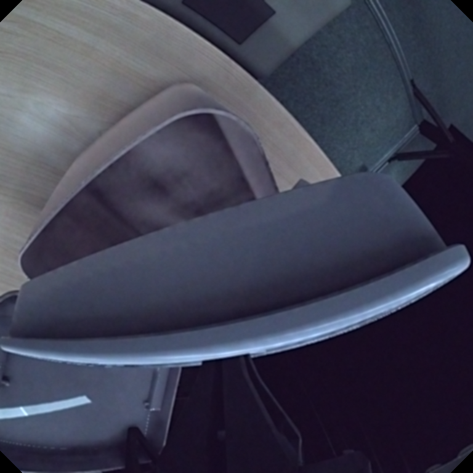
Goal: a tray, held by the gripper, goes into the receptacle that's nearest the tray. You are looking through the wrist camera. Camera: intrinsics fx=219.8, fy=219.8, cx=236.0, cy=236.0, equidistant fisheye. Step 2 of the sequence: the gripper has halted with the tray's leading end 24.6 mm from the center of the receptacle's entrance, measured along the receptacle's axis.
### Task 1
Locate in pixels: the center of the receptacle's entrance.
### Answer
(196, 296)
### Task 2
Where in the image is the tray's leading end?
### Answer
(233, 316)
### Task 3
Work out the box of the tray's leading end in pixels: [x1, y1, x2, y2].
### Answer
[9, 154, 414, 341]
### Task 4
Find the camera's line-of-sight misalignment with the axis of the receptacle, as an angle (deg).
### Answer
62°
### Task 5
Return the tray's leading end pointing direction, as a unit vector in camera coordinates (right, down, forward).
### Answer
[-0.17, -0.83, 0.53]
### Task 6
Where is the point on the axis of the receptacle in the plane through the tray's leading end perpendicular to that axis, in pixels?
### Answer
(203, 327)
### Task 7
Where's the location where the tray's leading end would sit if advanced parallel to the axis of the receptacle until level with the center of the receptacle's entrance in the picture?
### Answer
(224, 284)
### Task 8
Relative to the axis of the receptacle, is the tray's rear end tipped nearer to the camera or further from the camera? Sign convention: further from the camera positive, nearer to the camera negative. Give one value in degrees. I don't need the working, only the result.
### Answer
10
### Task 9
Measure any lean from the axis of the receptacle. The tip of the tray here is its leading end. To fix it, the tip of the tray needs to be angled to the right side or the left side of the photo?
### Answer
It needs to be angled to the left side.
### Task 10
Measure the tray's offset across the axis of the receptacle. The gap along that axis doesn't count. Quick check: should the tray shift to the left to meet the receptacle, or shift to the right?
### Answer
It should shift to the left.
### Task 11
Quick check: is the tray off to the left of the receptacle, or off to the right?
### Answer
It's off to the right.
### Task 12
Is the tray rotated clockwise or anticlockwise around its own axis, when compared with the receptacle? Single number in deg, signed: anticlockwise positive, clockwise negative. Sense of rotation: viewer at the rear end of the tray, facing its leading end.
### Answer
-6
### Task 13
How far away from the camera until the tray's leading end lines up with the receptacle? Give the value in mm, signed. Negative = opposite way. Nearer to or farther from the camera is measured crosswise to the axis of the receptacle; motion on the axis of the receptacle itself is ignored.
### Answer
7.9
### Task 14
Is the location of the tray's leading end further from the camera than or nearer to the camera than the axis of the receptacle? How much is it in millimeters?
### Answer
nearer, 7.9 mm
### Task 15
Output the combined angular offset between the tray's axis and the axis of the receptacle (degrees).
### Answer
11°
